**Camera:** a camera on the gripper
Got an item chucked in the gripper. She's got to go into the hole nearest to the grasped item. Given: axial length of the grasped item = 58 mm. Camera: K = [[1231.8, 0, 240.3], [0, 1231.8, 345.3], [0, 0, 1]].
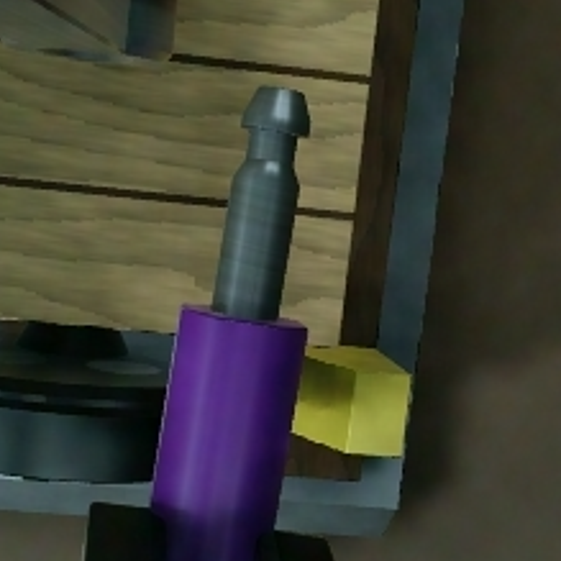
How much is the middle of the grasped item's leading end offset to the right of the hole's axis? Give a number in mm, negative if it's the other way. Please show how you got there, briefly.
Leading end at [281, 89], hole at [84, 54]
Gap along the axis ≈ 1.2 mm
Pushed straight in, it lands at [282, 76]
Its miss has a component of 199.7 px to the right
Scale that way ≈ 11.69 px/mm
Offset = 199.7 / 11.69 = 17.1 mm
=> 17.1
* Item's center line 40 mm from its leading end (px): [207, 537]
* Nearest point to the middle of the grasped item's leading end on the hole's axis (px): [83, 68]
